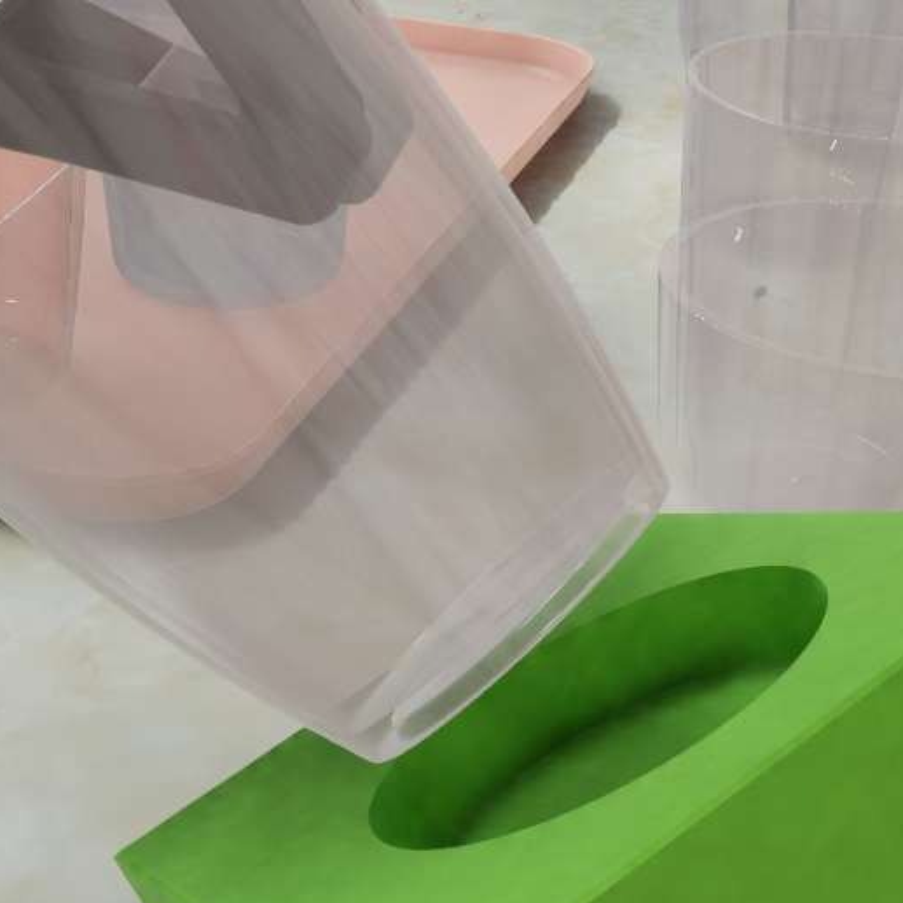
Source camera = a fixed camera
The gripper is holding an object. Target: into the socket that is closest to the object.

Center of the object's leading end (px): (521, 622)
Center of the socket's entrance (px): (592, 699)
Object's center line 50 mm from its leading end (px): (220, 305)
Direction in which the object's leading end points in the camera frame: [0.69, 0.72, 0.13]
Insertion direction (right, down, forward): [0.47, 0.84, 0.27]
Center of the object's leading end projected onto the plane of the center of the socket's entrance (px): (556, 685)
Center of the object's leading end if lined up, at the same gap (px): (556, 633)
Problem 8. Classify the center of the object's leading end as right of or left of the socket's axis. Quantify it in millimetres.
Left, 2.9 mm
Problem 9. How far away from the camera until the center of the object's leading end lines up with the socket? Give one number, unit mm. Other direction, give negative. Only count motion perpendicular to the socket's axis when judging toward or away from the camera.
-11.1
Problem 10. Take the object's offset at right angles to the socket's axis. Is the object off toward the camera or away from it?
away
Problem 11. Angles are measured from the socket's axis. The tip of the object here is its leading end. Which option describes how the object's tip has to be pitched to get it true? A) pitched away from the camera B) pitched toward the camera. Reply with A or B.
A
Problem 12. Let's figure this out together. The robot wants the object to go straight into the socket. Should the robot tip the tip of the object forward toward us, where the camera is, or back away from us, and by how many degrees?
Back away from us, 8 degrees.
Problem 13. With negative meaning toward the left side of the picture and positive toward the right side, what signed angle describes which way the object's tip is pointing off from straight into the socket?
+15°
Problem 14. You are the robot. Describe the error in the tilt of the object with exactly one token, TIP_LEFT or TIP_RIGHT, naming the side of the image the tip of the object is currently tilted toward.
TIP_RIGHT
